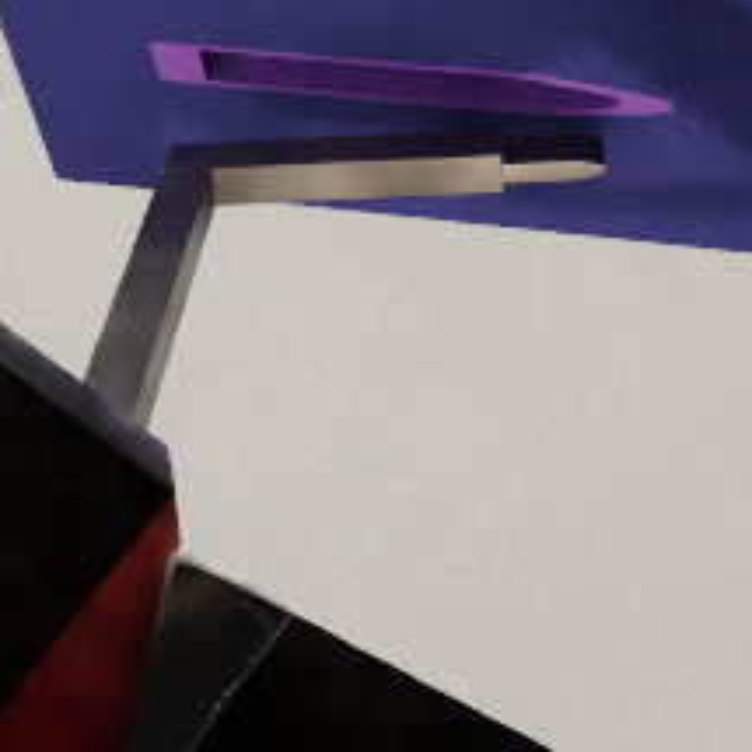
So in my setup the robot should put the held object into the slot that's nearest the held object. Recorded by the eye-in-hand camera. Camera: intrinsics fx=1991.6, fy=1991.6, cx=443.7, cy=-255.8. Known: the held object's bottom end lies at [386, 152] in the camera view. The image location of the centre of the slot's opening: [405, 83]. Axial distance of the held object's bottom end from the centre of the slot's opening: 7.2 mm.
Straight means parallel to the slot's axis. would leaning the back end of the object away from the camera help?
yes
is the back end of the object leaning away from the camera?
no
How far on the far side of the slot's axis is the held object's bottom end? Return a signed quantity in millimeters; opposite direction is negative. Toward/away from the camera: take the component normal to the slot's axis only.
4.3
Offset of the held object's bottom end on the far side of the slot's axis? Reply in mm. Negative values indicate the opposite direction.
4.3
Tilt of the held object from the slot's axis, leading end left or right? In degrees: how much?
left, 4°
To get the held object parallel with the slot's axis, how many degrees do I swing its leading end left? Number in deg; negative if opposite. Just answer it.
-4
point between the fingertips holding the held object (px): [62, 524]
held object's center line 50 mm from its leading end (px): [354, 389]
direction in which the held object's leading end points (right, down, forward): [0.03, -0.25, 0.97]
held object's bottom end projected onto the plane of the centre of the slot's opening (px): [401, 106]
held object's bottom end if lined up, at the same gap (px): [390, 129]
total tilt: 27°
